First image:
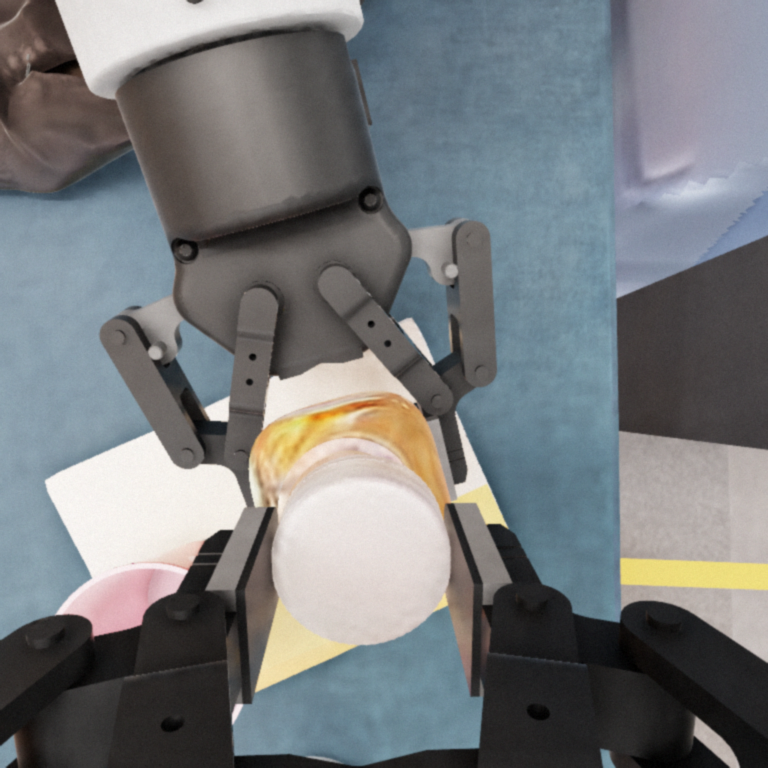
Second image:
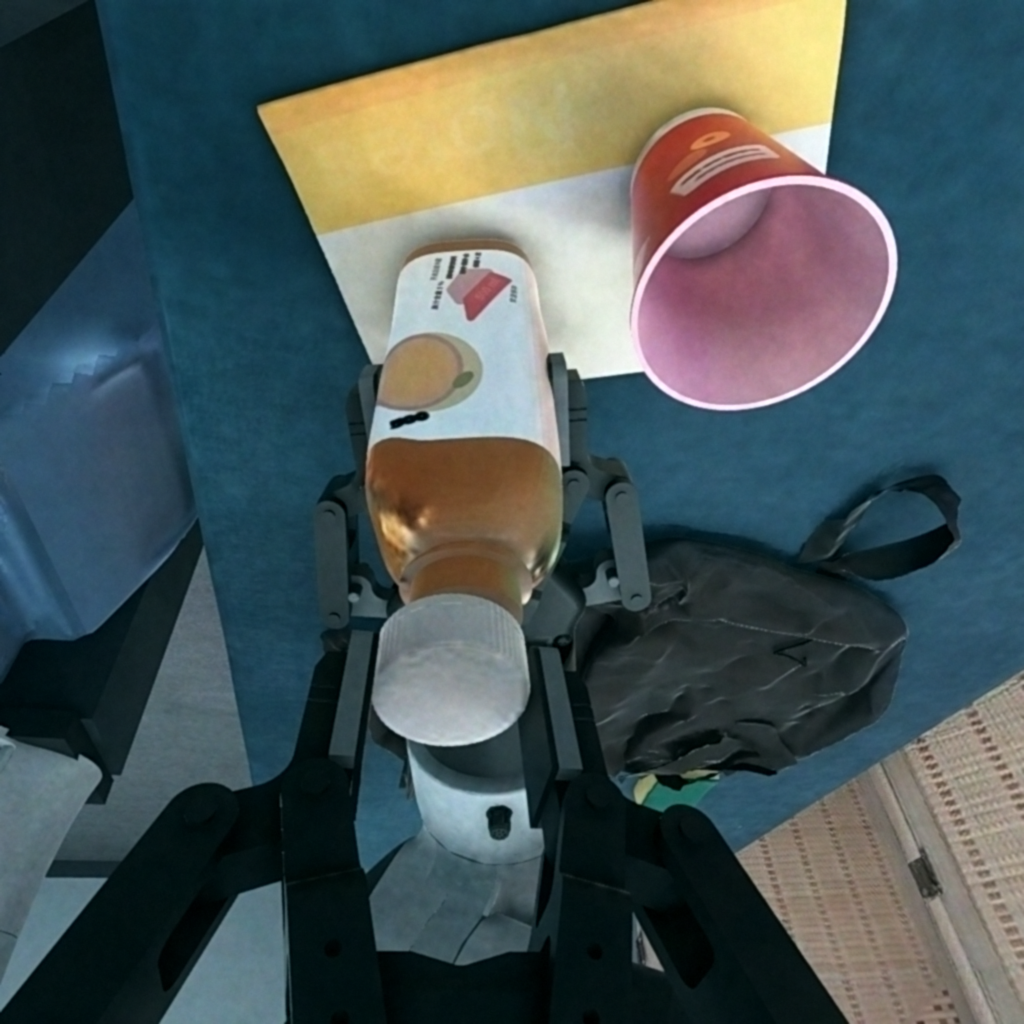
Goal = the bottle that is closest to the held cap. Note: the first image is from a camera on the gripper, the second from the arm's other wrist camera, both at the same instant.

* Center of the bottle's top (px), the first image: (347, 516)
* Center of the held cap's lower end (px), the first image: (361, 531)
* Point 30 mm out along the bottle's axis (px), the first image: (341, 544)
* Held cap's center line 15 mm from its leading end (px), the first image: (361, 562)
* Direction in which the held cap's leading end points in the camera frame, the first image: [-0.03, -0.20, 0.98]
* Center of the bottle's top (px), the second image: (465, 620)
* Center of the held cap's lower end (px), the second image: (451, 647)
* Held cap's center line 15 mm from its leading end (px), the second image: (451, 693)
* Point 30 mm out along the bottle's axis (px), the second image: (463, 723)
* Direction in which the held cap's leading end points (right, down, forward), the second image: [-0.07, -0.57, 0.82]
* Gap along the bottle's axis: 10.1 mm
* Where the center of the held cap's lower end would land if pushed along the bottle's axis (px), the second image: (452, 615)
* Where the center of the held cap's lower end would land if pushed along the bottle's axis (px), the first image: (362, 523)
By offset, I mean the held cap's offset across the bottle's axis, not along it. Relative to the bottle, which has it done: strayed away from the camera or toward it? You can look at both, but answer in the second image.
toward
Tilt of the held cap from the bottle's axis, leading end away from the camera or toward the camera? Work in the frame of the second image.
Away
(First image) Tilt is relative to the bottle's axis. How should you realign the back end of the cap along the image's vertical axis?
Tilt it up
